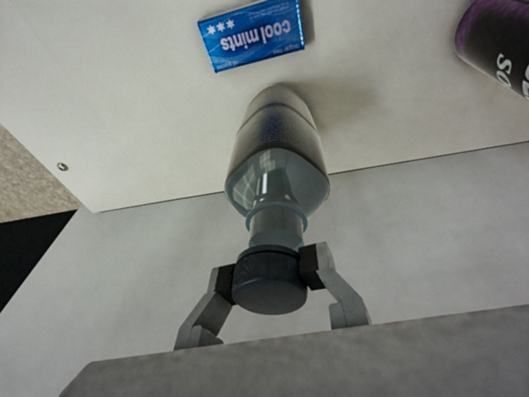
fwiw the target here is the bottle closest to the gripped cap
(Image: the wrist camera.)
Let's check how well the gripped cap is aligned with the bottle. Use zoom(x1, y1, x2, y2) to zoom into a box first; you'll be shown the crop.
zoom(190, 190, 320, 320)
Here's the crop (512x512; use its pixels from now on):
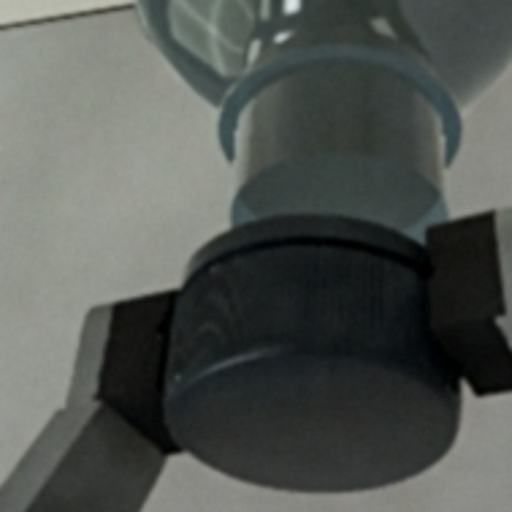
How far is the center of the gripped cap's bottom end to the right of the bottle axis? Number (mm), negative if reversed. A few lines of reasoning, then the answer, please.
Leading end at (316, 301), bottle at (338, 222)
Gap along the axis ≈ 12.4 mm
Pushed straight on, it lands at (317, 227)
Its miss has a component of 20.9 px to the left
Scale that way ≈ 6.74 px/mm
Offset = 20.9 / 6.74 = 3.1 mm
So: -3.1
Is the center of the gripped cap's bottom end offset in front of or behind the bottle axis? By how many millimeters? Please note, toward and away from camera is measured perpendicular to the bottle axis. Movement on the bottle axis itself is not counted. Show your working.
Leading end at (316, 301), bottle at (338, 222)
Gap along the axis ≈ 12.4 mm
Pushed straight on, it lands at (317, 227)
Its miss has a component of 5.0 px away from the viewer
Scale that way ≈ 3.98 px/mm
Offset = 5.0 / 3.98 = 1.3 mm
So: 1.3 mm behind
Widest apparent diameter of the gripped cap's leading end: 279 px
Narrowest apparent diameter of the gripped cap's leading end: 159 px
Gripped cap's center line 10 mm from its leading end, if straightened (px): (315, 367)
